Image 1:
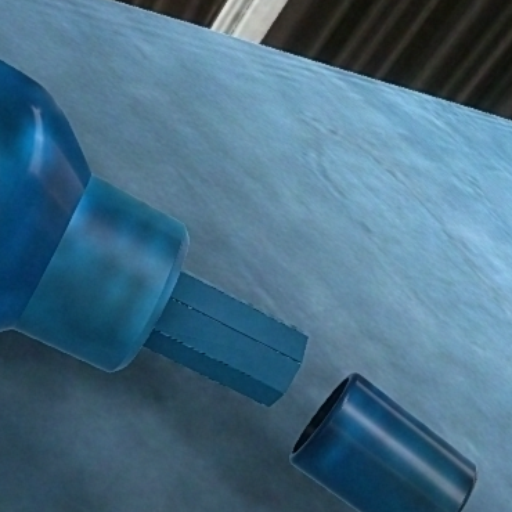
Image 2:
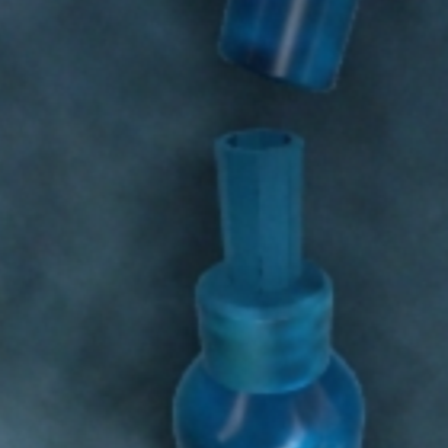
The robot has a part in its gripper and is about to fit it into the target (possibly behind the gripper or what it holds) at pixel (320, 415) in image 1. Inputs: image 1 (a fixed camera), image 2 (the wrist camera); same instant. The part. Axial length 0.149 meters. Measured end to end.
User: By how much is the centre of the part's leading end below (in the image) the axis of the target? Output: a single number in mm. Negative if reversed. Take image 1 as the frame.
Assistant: -2.7
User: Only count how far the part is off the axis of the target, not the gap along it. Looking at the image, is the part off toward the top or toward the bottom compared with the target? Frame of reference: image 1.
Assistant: It's off toward the top of the image.
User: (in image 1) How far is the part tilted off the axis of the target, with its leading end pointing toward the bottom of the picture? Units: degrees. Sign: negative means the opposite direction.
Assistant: -9.7
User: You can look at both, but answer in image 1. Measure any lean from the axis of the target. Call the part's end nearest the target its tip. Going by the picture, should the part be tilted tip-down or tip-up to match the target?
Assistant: tip-down
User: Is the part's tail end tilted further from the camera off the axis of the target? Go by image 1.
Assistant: no
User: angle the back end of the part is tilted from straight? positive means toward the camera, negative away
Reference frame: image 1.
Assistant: +14.4°
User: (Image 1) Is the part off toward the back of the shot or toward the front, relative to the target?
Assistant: Toward the front
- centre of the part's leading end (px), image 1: [285, 368]
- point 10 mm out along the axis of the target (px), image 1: [270, 377]
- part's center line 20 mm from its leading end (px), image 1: [172, 311]
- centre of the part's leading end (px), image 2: [258, 140]
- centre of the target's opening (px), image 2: [275, 71]
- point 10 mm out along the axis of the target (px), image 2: [258, 141]
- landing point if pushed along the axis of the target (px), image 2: [274, 75]
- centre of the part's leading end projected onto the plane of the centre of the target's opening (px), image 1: [331, 402]
